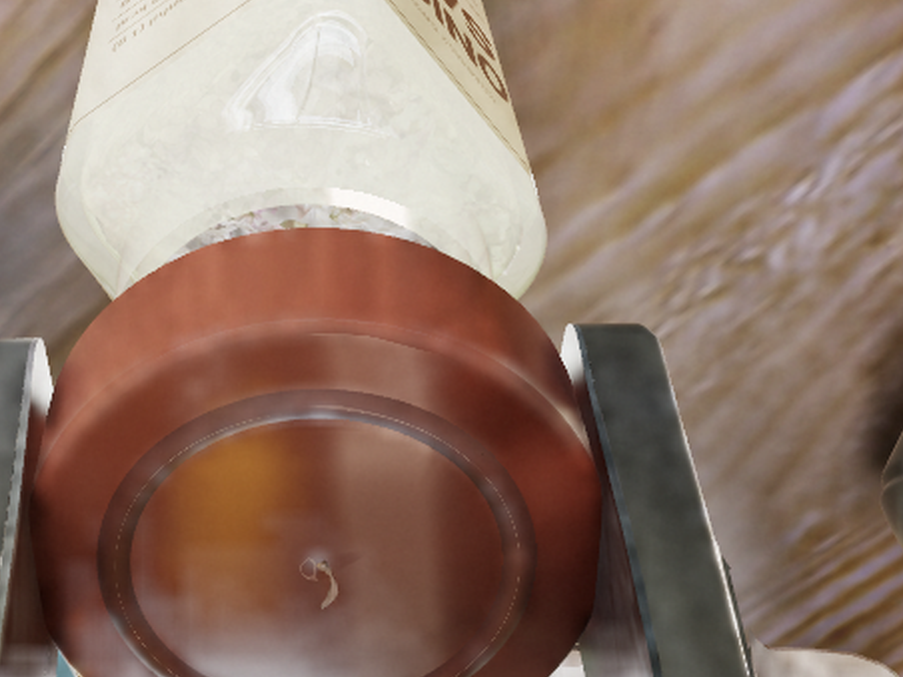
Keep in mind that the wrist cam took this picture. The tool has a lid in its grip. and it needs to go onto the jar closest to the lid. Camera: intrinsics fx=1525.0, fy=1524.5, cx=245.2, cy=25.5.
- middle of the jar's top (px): (306, 353)
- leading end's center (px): (311, 455)
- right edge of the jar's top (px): (505, 347)
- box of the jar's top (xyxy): [110, 186, 503, 501]
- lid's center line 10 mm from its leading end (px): (315, 544)
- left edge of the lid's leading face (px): (41, 462)
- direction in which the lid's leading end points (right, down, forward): [0.01, -0.43, 0.90]
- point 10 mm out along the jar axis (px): (309, 423)
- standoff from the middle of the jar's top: 21.2 mm
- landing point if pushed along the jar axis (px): (306, 300)
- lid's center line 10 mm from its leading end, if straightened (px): (315, 545)
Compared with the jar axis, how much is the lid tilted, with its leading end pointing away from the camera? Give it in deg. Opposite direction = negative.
1
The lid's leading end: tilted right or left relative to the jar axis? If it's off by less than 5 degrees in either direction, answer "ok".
ok
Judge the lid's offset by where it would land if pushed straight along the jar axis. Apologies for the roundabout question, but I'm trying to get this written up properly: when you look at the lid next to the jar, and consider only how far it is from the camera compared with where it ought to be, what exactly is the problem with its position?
It's too close to the camera
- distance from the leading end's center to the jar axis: 6.3 mm
